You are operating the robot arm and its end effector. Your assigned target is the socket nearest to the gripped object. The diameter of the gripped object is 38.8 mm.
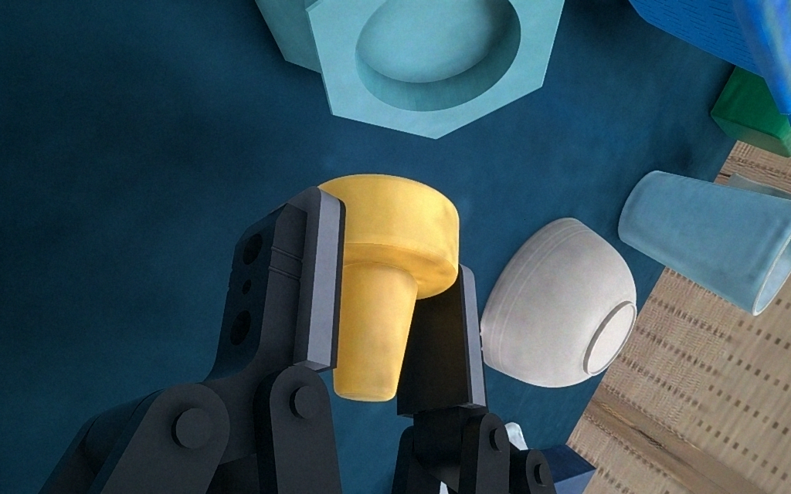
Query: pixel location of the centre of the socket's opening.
(437, 54)

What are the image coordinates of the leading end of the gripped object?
(381, 213)

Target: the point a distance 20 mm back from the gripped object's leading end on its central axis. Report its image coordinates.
(374, 288)

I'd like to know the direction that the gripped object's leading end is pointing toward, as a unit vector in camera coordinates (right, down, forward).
[0.07, -0.91, 0.41]

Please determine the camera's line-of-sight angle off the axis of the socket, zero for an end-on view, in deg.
44

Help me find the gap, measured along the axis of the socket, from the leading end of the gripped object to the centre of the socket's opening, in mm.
34

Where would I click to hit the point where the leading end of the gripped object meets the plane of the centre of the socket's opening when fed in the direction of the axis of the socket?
(368, 109)

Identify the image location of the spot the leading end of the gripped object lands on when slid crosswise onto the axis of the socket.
(461, 163)

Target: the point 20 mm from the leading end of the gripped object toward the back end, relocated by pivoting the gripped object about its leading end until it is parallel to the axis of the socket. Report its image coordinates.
(390, 286)

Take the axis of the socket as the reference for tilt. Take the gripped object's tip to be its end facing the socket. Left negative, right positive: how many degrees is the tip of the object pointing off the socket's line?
11°

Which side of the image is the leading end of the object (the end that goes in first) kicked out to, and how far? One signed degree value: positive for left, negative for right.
-11°

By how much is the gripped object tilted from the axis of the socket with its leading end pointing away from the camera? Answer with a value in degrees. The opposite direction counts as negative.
-1

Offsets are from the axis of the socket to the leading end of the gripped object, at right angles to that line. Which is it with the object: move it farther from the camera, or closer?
Move it closer to the camera, 15 mm.

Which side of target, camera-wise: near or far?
Far.
